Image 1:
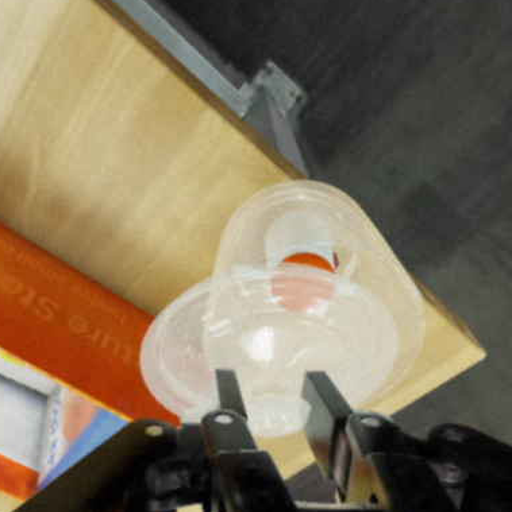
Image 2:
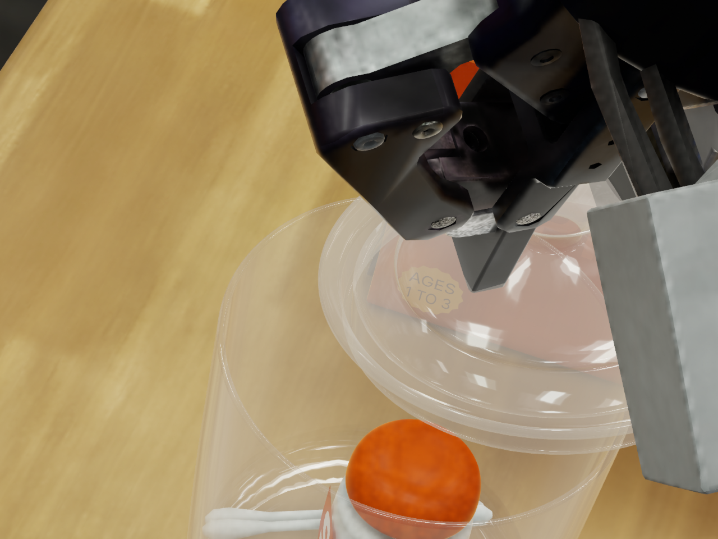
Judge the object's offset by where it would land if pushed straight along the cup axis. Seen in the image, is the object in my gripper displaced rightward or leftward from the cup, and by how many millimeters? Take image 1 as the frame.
Leftward, 18.5 mm
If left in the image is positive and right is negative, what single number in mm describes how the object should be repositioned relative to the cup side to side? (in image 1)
-18.5 mm
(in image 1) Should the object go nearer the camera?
No
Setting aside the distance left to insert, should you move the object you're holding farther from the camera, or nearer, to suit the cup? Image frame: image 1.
Farther
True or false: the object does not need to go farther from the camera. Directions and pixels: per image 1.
False
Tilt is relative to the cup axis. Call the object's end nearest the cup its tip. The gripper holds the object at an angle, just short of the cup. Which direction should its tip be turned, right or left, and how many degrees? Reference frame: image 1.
Right, 2.1 degrees
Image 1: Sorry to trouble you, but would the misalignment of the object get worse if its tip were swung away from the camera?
No
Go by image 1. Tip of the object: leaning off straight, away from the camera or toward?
Toward
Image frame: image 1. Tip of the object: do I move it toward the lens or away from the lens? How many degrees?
Away from the lens, 12.9°
